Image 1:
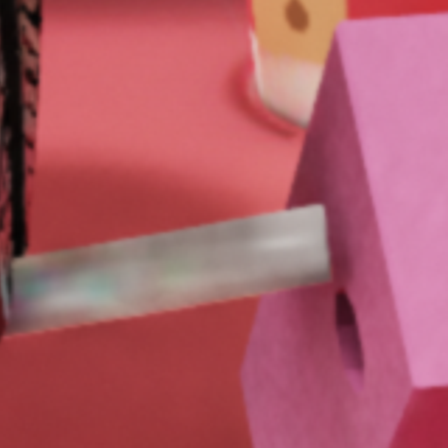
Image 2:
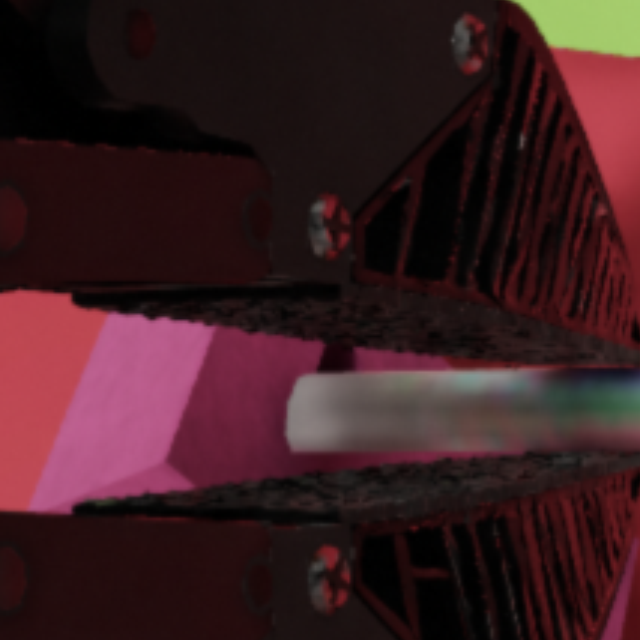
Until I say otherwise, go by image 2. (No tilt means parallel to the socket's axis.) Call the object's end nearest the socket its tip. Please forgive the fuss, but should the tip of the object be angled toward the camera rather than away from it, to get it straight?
No
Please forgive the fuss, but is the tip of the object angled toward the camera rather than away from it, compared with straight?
Yes
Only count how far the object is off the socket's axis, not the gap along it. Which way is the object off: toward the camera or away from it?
Toward the camera, 9.7 mm.
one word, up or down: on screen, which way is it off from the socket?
down
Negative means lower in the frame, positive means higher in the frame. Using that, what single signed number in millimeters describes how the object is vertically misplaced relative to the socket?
-0.8 mm
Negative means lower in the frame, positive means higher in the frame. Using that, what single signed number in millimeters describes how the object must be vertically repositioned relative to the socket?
+0.8 mm
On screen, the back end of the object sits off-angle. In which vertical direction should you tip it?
Up
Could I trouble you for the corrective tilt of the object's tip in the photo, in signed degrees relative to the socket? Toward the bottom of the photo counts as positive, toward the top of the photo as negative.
+17°
